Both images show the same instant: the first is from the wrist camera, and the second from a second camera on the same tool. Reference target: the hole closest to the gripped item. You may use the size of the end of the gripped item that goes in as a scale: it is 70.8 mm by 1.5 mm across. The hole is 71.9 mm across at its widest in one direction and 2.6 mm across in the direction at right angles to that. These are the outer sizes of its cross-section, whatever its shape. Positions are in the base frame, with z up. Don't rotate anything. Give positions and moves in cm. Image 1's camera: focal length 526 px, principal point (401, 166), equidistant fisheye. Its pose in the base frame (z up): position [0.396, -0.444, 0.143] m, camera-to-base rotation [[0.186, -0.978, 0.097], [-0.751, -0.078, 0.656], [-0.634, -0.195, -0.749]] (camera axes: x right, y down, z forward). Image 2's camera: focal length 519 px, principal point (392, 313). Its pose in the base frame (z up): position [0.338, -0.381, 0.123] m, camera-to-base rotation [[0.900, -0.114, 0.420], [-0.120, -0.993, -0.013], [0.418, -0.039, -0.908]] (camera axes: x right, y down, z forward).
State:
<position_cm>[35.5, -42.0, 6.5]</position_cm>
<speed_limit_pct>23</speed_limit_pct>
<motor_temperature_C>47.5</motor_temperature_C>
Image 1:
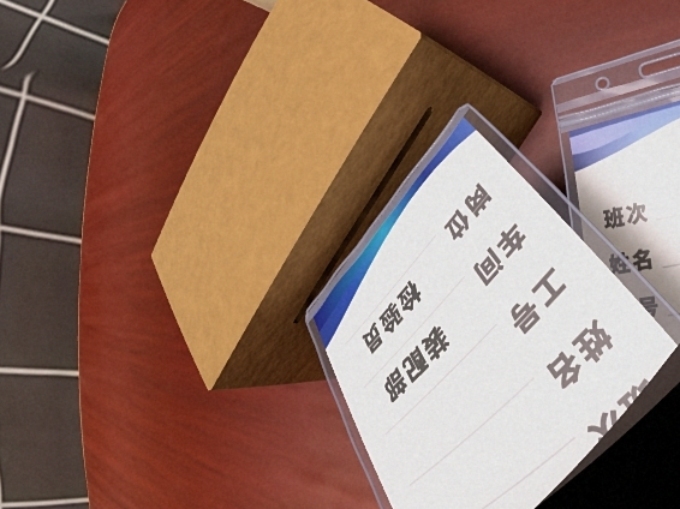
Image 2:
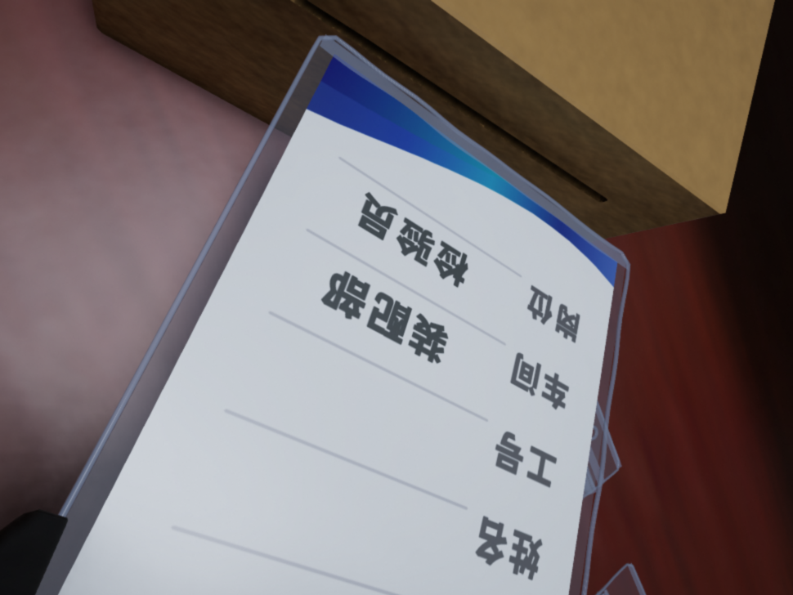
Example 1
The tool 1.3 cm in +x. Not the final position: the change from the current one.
[1.3, 0.0, 0.0]
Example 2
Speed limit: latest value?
23%
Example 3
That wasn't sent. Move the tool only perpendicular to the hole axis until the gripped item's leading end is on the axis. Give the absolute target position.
[34.8, -41.6, 6.1]
